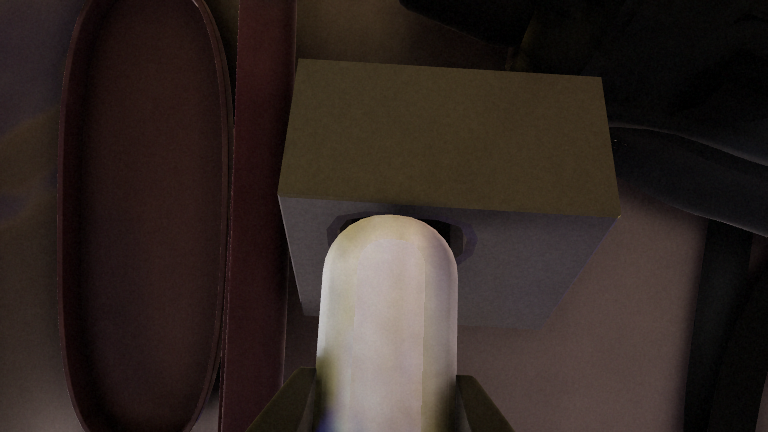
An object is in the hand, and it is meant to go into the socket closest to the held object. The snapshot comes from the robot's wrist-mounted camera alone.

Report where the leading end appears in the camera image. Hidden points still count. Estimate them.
(392, 219)
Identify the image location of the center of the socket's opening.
(401, 242)
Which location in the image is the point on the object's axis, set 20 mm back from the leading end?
(387, 332)
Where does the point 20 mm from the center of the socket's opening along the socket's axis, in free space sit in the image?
(397, 338)
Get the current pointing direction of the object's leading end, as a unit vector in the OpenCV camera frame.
[0.05, -0.96, 0.29]
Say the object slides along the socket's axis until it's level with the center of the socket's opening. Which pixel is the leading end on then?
(393, 204)
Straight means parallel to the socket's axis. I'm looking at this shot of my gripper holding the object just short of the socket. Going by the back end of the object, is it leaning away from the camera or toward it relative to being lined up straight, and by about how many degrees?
Away from the camera, 13°
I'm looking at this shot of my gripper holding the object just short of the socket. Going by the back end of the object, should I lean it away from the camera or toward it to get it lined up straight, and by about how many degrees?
Toward the camera, 13°
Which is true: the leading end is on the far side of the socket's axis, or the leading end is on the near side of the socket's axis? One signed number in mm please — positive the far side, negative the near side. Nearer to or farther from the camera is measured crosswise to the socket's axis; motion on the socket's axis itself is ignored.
-14.7
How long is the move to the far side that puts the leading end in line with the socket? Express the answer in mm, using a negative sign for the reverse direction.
14.7
